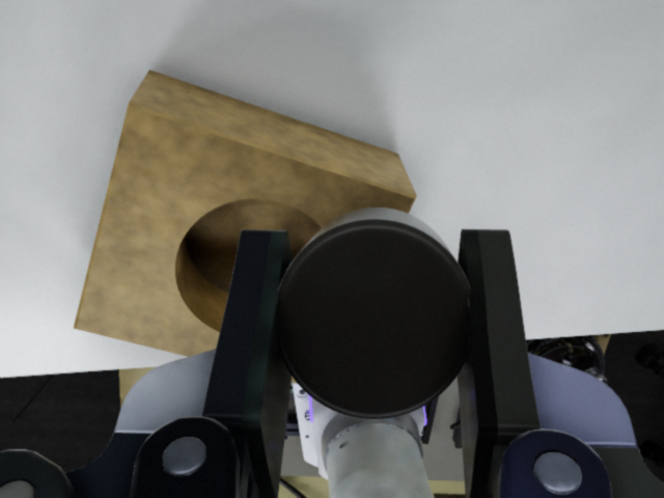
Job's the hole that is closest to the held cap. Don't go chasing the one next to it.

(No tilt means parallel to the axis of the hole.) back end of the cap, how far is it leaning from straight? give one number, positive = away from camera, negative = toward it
-24°
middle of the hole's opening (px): (256, 273)
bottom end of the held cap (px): (375, 291)
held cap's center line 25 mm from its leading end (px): (373, 316)
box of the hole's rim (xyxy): [175, 198, 335, 339]
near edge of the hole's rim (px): (246, 198)
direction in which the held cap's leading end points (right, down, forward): [0.07, -0.09, 0.99]
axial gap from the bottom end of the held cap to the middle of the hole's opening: 11.3 mm
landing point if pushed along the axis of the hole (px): (368, 260)
